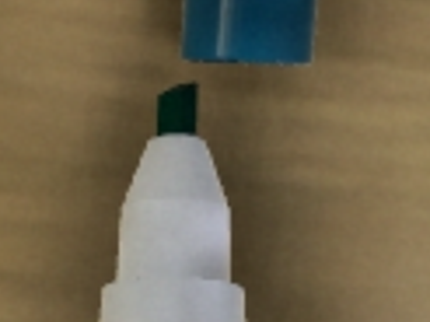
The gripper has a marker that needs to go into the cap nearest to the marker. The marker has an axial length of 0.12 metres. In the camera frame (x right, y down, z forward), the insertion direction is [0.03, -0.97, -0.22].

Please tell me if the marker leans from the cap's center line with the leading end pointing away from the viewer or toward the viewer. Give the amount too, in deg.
away, 18.4 degrees
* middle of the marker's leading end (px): (181, 79)
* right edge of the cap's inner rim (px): (304, 64)
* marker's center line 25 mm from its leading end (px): (176, 296)
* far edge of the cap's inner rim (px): (244, 63)
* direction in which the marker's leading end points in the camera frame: [0.04, -0.99, 0.10]
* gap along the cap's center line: 2.1 mm
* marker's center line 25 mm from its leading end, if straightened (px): (167, 298)
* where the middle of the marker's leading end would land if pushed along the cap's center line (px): (182, 60)
